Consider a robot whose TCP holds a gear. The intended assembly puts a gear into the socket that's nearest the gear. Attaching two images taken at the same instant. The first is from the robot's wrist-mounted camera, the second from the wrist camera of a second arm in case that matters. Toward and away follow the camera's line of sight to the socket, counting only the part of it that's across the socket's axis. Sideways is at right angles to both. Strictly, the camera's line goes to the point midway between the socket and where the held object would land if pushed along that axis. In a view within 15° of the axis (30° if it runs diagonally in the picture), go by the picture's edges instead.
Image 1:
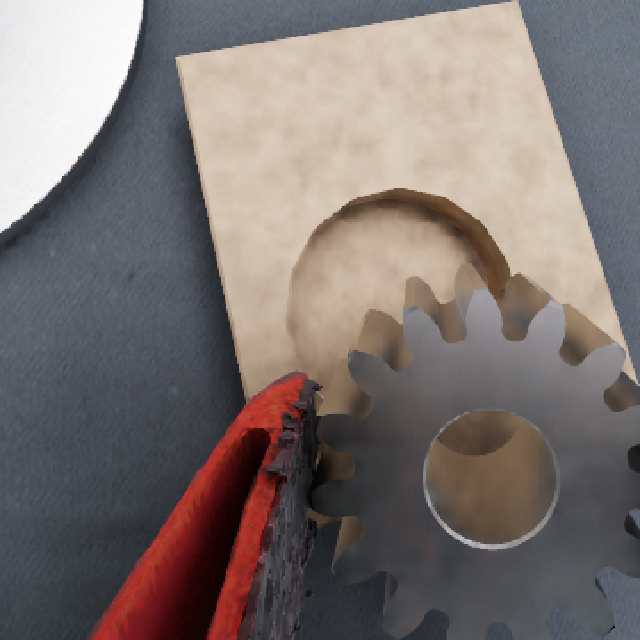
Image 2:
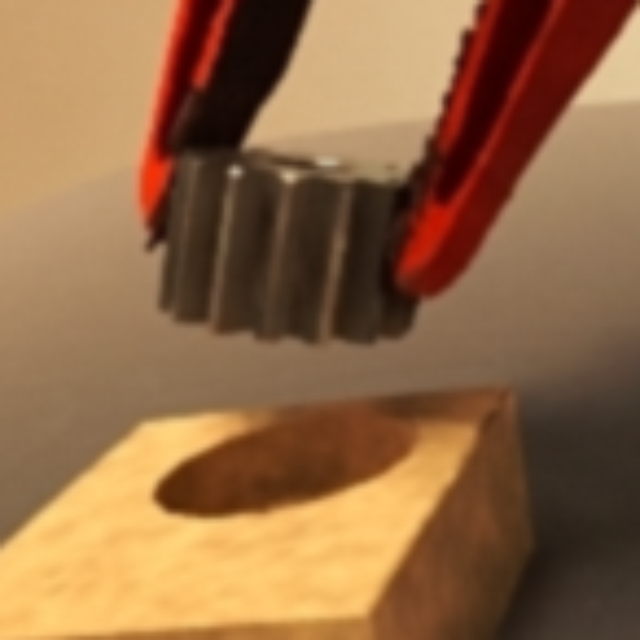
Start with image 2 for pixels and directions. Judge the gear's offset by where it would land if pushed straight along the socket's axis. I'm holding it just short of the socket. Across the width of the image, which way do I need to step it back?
To the left.
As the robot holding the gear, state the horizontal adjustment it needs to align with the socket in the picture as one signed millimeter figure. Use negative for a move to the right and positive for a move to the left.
+4.3 mm
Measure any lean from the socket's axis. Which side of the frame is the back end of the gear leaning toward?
Right
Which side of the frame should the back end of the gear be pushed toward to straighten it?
Left
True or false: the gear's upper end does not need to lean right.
true
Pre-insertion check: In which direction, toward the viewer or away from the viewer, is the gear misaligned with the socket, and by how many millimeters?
Away from the viewer, 14.9 mm
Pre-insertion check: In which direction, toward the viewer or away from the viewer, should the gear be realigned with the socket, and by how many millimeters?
Toward the viewer, 14.9 mm
